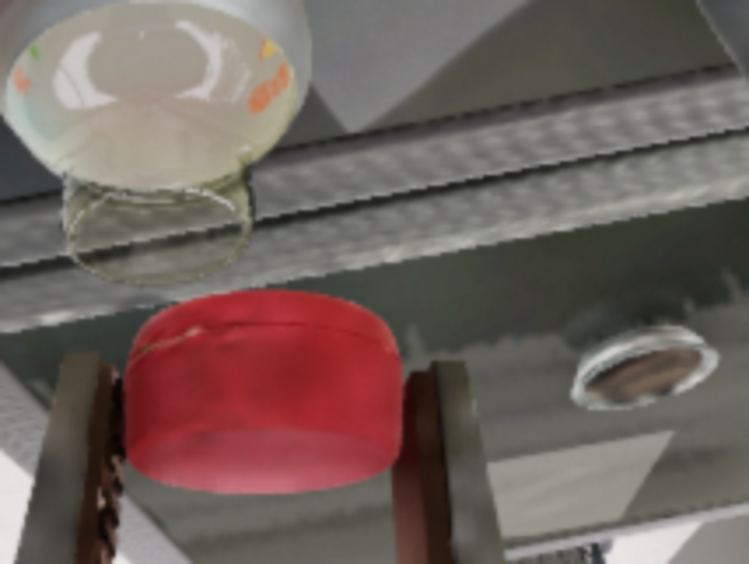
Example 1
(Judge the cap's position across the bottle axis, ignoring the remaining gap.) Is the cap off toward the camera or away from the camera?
toward the camera
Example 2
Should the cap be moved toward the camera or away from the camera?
away from the camera
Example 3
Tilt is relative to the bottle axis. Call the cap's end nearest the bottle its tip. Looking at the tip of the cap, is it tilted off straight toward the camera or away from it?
Toward
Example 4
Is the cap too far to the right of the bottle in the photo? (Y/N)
Y
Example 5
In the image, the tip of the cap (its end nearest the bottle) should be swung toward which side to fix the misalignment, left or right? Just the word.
left
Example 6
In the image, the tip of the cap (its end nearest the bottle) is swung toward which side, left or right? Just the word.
right
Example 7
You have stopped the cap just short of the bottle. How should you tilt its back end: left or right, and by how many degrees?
Right, 6.6°
